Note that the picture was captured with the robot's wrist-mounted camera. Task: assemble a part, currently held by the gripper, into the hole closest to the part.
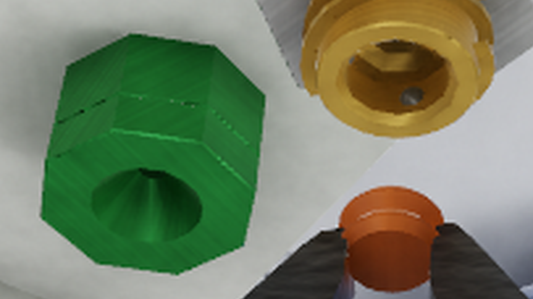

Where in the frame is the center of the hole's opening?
(396, 83)
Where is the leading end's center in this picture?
(392, 216)
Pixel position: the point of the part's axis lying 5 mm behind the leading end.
(391, 248)
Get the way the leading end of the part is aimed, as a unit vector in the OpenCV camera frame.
[0.03, -0.61, 0.79]
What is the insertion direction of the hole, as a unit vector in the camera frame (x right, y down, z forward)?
[0.02, -0.67, 0.74]
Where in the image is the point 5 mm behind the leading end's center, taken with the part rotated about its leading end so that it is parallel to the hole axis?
(391, 251)
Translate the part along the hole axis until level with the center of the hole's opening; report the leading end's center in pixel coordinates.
(394, 94)
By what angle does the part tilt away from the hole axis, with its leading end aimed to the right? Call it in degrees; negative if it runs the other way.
0
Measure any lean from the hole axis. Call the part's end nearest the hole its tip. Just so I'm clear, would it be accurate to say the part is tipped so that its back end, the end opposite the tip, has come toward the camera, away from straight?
Yes
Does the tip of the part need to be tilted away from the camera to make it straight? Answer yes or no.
no
